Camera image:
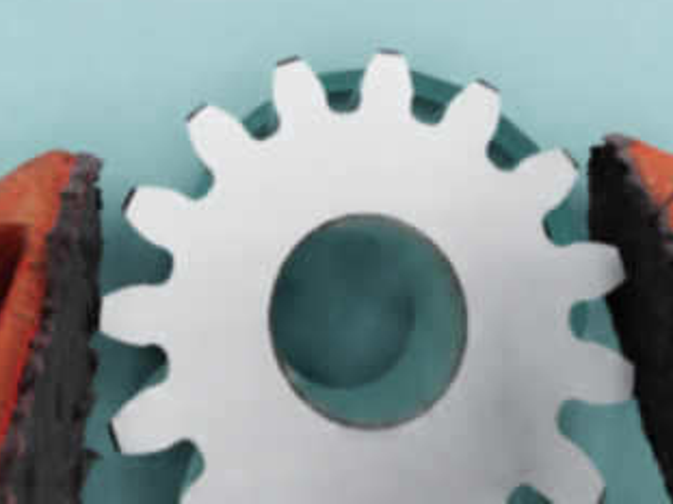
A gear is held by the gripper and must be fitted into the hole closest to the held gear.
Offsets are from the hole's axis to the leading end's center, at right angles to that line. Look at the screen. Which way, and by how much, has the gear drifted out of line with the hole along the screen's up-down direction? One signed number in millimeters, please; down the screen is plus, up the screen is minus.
+3.4 mm
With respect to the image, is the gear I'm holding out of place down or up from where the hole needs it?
down
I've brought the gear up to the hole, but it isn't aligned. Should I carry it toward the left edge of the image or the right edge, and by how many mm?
The right edge, 4.4 mm
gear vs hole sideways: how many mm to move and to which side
4.4 mm, right
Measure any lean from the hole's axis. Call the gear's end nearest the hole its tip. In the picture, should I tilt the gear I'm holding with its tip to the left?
No
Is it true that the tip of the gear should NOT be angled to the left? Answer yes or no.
yes
